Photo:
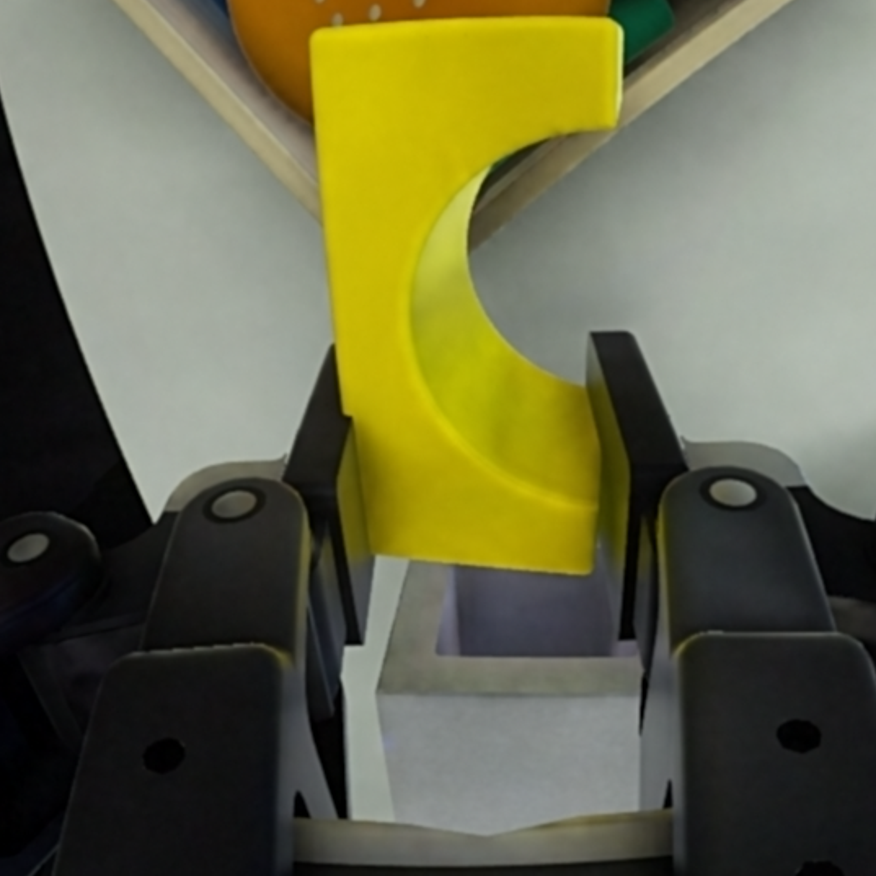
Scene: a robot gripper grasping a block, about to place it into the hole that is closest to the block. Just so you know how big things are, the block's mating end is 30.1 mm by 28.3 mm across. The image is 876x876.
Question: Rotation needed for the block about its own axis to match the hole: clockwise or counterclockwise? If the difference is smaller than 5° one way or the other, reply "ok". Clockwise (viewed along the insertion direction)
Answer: Counterclockwise
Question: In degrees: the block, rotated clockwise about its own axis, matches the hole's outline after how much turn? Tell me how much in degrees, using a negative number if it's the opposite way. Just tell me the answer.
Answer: -7.2
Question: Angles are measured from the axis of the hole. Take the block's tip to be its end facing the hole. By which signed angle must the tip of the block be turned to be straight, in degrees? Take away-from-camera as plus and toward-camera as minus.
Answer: -6.5°
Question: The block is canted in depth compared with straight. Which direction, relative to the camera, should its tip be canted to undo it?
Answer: Toward the camera
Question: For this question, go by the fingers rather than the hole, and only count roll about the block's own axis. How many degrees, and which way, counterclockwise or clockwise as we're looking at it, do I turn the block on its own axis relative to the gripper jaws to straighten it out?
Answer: 10.6 degrees counterclockwise
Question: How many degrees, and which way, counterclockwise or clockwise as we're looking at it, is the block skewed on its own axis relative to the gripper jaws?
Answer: 10.6 degrees clockwise
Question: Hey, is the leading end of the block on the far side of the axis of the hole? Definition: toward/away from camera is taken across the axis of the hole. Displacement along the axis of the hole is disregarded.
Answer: No
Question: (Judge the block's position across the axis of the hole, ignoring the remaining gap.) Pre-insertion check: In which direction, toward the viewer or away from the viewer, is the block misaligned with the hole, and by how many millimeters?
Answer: Toward the viewer, 16.9 mm
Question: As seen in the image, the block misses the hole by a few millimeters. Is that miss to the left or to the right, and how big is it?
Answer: To the left, 6.1 mm
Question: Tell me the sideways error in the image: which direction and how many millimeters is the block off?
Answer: Left, 6.1 mm
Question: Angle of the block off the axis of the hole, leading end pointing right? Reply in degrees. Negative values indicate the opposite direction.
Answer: -0.1
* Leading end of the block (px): (494, 498)
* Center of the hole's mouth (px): (536, 597)
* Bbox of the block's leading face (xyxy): [358, 436, 606, 579]
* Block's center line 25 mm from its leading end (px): (489, 320)
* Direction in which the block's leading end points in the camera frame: [0.02, 0.86, 0.51]
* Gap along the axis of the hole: 27.5 mm
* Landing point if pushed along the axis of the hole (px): (498, 660)
